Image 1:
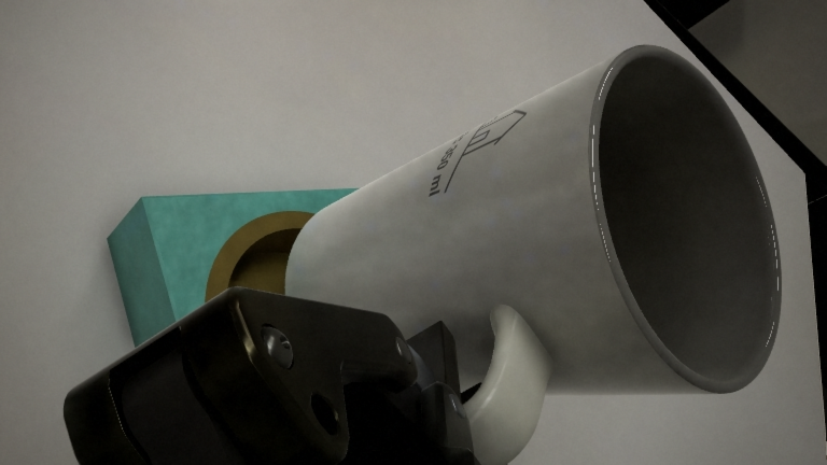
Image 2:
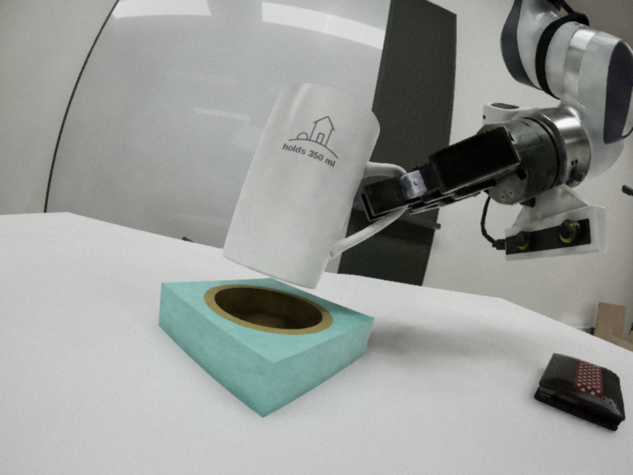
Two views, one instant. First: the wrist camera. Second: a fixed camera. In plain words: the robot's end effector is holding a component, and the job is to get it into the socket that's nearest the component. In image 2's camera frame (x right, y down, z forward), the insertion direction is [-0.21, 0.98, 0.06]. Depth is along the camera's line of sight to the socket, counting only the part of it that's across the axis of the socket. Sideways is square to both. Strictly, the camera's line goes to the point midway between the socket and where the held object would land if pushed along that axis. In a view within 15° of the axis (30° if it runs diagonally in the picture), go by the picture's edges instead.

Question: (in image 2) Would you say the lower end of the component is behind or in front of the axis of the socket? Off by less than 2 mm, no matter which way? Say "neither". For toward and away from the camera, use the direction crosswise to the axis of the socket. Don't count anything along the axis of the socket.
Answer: behind
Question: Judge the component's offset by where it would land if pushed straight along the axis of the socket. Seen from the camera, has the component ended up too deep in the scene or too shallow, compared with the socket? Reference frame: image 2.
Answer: Too deep
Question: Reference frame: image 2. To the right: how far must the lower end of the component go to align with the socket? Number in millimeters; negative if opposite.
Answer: +4.6
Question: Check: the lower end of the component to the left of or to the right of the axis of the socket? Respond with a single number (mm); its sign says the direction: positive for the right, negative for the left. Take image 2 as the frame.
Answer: -4.6
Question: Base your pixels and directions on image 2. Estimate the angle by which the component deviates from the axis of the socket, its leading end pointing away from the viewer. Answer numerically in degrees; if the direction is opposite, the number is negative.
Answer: -9.1
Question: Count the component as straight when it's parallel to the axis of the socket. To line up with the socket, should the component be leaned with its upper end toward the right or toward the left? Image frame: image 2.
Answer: Its upper end should be leaned toward the left.
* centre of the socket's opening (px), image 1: (322, 323)
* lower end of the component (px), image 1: (367, 296)
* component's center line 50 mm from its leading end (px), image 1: (467, 270)
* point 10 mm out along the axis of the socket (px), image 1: (337, 313)
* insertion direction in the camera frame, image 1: [-0.61, 0.42, 0.67]
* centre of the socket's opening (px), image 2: (268, 305)
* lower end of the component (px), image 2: (268, 272)
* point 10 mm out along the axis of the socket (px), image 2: (271, 292)
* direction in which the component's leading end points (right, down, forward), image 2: [-0.33, 0.94, -0.11]
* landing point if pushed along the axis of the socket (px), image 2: (262, 302)
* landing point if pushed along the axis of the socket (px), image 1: (332, 318)
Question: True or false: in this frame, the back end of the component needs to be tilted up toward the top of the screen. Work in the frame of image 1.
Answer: True
